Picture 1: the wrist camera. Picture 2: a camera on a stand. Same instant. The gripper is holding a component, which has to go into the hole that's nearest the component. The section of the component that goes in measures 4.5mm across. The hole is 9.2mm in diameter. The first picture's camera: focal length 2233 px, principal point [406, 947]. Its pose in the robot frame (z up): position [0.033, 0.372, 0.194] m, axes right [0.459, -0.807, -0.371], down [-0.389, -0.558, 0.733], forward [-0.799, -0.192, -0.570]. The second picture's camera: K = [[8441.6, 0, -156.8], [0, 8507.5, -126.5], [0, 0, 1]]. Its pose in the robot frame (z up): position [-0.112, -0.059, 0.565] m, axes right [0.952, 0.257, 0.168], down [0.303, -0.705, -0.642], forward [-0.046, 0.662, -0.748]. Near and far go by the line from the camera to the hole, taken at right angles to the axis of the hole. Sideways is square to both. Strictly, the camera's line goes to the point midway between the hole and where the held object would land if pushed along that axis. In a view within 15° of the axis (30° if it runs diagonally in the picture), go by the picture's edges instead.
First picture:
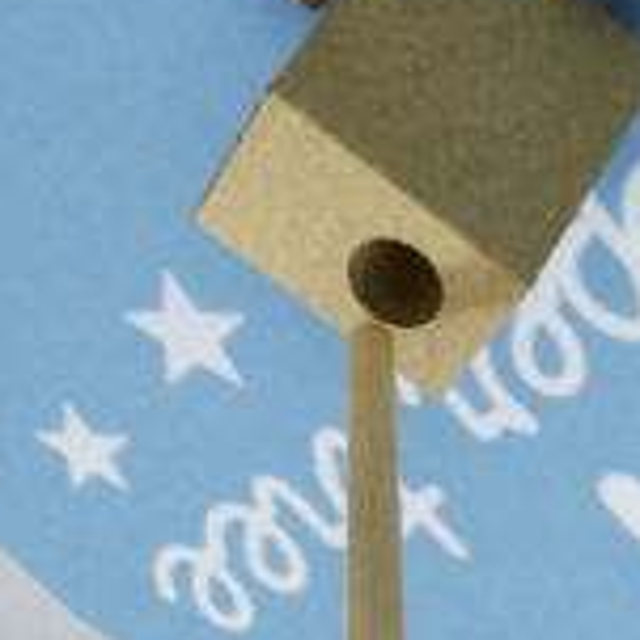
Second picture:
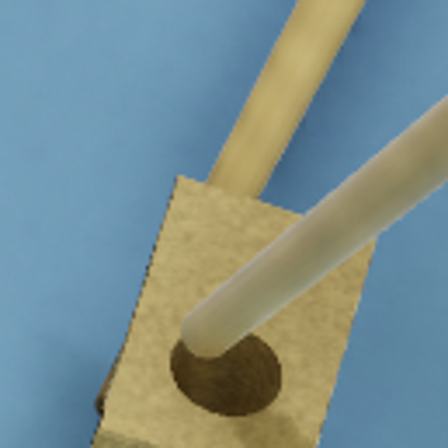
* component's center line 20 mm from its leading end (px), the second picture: [283, 270]
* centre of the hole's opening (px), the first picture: [395, 283]
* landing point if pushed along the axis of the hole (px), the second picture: [192, 368]
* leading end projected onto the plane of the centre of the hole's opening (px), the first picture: [390, 308]
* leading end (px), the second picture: [203, 334]
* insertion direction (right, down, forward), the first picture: [0.37, -0.73, 0.57]
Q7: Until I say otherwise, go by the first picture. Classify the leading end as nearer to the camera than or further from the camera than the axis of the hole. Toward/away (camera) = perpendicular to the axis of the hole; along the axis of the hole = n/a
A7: further
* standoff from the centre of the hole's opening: 4.5 mm
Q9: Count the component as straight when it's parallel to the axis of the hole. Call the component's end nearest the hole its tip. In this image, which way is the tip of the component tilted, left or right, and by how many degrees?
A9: Left, 19.5 degrees
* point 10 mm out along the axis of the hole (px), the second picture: [251, 293]
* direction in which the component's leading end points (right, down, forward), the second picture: [-0.27, 0.30, 0.92]
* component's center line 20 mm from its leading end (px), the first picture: [373, 482]
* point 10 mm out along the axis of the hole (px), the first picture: [351, 348]
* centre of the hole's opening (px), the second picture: [226, 370]
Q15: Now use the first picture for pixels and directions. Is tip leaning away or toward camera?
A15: away
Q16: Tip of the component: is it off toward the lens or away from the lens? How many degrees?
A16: Away from the lens, 12.2°
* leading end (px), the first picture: [371, 337]
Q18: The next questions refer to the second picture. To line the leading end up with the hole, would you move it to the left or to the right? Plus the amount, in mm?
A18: right, 2.6 mm
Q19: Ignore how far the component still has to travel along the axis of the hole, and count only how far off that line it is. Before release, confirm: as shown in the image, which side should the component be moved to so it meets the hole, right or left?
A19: Right
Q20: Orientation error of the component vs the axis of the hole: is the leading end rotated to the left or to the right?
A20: left
